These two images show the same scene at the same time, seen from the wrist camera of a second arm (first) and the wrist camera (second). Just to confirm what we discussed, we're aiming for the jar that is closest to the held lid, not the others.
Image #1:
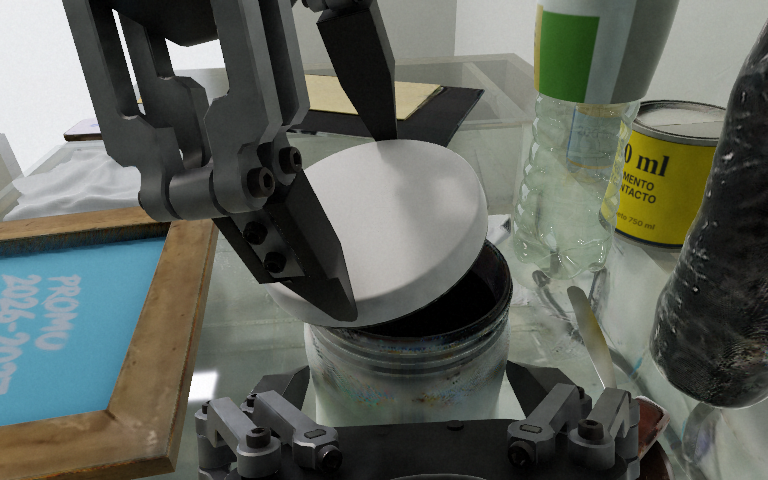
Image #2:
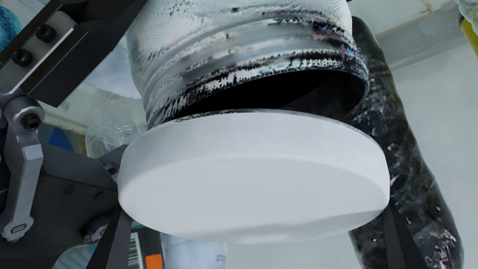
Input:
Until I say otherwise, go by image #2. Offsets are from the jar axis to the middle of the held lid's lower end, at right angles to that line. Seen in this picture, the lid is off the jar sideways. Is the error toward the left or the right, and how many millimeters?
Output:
Toward the left, 9 mm

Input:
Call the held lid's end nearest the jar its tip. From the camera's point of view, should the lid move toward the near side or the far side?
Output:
Toward the far side.

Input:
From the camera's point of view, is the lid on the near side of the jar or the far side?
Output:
The near side.

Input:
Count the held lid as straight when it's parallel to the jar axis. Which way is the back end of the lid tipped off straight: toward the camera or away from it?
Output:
The back end is tipped toward the camera.

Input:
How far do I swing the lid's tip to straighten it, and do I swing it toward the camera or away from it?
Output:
12°, toward the camera

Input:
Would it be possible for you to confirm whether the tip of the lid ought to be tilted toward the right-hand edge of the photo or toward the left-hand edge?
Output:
It ought to be tilted toward the left-hand edge.

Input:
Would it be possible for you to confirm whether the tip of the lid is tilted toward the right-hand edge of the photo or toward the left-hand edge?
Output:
It is tilted toward the right-hand edge.
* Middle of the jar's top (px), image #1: [406, 267]
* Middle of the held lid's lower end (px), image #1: [371, 232]
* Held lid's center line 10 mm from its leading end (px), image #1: [363, 213]
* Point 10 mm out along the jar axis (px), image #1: [406, 247]
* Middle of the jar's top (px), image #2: [262, 125]
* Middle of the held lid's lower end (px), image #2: [252, 177]
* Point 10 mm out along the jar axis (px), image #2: [268, 149]
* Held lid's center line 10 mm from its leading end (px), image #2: [252, 205]
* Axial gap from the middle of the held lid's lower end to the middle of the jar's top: 0.021 m
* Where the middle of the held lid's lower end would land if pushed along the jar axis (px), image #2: [237, 121]
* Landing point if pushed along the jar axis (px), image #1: [373, 277]

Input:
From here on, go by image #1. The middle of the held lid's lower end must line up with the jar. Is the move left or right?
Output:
Right

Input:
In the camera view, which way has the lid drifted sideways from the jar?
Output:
To the left
